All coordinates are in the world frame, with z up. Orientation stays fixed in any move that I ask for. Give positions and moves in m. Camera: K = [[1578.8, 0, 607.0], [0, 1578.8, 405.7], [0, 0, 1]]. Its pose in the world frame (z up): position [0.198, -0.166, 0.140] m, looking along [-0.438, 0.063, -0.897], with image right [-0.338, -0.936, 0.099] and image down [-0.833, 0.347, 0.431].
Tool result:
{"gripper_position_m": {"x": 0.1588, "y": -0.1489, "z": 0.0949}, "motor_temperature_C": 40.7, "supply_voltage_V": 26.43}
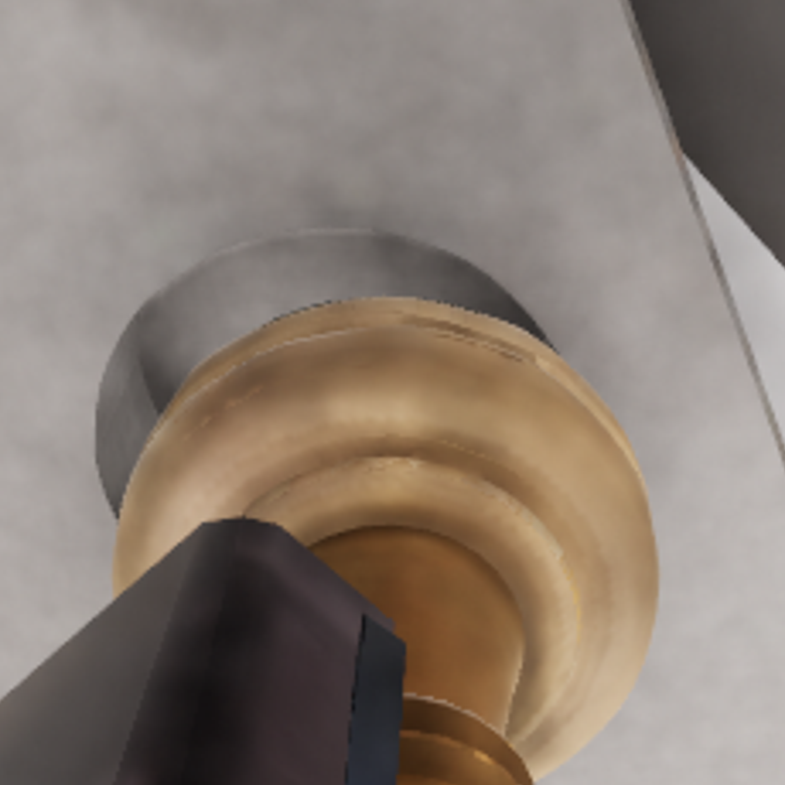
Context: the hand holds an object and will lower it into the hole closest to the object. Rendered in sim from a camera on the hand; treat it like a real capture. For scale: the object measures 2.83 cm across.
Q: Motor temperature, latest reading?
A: 40.7 C
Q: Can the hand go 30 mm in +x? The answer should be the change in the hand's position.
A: {"x": 0.0300, "y": 0.0000, "z": 0.0000}
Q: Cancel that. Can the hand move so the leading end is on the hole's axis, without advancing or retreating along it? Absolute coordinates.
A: {"x": 0.1575, "y": -0.1445, "z": 0.0949}
